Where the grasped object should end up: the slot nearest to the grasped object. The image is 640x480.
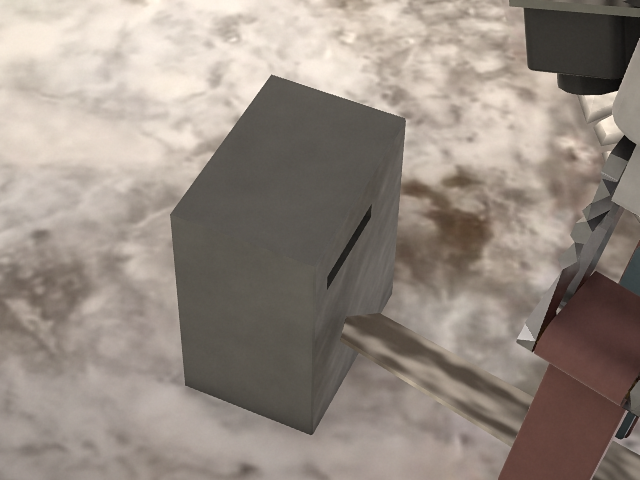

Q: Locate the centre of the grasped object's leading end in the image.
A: [345, 318]

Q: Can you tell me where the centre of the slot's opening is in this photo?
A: [349, 246]

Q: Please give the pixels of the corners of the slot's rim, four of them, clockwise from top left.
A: [371, 203], [371, 217], [326, 290], [327, 276]

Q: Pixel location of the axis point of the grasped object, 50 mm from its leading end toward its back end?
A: [496, 405]

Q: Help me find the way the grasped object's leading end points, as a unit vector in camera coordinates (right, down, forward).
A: [-0.82, -0.46, 0.33]

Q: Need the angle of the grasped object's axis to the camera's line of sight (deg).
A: 73.2°

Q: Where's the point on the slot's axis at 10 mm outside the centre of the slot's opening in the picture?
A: [382, 257]

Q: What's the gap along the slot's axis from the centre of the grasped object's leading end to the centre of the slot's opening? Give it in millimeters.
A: 4.3 mm

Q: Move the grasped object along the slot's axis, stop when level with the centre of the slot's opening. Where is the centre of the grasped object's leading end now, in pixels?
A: [332, 313]

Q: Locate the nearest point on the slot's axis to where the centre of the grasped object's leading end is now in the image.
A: [363, 251]

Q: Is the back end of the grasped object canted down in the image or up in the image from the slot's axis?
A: down

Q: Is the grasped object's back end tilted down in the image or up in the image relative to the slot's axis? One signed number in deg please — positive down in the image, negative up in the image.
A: 9.3

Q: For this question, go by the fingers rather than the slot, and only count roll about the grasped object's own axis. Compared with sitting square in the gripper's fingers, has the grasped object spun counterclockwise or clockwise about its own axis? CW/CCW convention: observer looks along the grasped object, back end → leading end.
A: clockwise

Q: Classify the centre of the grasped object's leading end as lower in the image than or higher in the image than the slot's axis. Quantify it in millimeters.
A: lower, 19.6 mm

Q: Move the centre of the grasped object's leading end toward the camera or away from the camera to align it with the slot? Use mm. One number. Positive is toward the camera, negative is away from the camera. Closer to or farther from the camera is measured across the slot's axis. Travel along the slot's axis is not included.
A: 7.1

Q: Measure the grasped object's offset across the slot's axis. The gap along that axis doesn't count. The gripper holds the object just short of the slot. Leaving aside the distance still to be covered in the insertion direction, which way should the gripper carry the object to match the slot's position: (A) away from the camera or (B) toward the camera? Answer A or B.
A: B

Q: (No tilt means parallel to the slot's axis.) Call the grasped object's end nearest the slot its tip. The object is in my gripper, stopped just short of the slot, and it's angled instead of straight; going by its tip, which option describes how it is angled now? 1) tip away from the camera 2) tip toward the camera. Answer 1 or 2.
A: 1

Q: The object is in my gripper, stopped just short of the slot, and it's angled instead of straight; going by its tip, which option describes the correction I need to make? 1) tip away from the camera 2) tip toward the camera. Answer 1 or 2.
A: 2

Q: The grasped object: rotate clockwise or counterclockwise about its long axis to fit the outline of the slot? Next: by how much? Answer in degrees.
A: counterclockwise, 27.4°

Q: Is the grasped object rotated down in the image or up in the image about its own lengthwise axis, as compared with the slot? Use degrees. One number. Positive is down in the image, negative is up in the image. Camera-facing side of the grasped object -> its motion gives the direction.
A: -27.4
